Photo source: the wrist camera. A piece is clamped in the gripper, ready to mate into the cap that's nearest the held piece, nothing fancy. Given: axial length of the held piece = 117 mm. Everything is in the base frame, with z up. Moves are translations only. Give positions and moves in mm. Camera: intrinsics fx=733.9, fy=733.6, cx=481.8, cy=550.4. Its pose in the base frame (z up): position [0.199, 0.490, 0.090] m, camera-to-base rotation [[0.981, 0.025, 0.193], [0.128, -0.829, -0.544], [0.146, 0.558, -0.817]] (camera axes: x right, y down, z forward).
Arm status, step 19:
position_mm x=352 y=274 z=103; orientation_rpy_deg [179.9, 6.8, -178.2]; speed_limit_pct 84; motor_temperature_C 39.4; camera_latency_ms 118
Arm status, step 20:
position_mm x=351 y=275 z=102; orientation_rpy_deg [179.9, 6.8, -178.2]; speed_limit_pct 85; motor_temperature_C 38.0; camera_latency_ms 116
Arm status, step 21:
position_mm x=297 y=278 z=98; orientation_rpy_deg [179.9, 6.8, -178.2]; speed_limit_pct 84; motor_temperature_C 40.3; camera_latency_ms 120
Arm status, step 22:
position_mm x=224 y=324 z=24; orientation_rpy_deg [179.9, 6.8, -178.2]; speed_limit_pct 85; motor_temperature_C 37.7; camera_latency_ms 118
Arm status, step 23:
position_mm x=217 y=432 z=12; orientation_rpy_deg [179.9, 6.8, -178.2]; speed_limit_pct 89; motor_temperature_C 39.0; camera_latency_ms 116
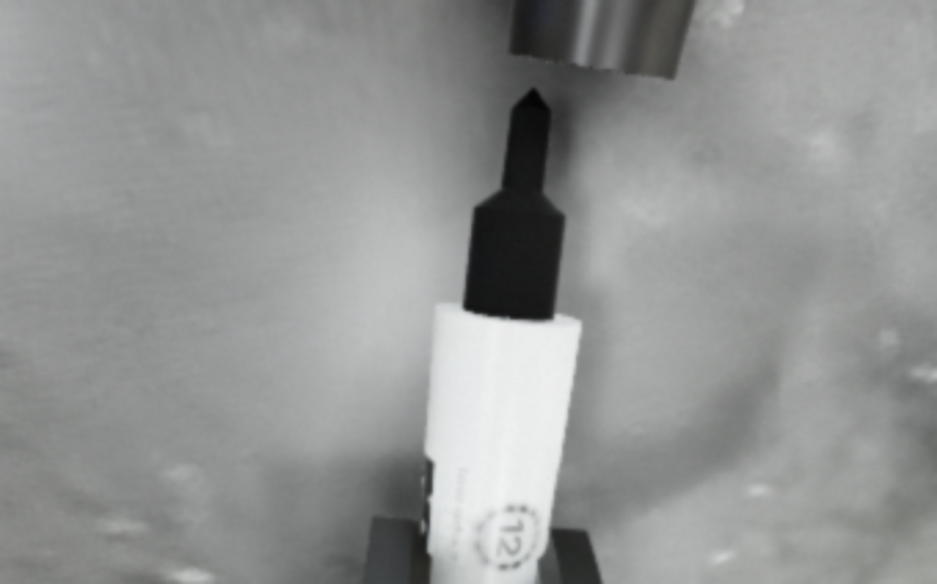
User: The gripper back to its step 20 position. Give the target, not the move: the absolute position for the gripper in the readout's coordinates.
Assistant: x=351 y=275 z=102
